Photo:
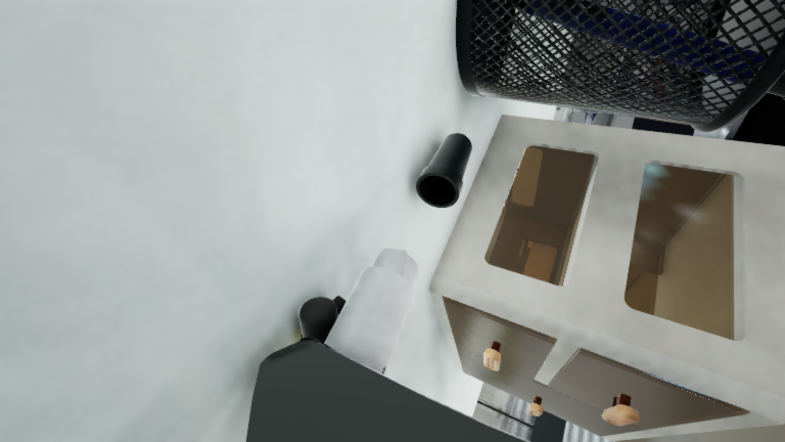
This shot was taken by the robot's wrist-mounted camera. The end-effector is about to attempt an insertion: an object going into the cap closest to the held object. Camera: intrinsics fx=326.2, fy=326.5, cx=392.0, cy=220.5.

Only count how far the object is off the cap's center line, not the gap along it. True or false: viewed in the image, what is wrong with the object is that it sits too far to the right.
False
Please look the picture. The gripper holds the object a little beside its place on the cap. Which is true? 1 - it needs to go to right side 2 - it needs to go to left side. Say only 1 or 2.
1
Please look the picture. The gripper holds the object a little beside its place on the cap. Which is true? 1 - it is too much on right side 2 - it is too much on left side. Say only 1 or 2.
2
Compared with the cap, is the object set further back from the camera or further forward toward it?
Further forward
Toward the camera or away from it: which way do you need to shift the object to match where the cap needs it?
Away
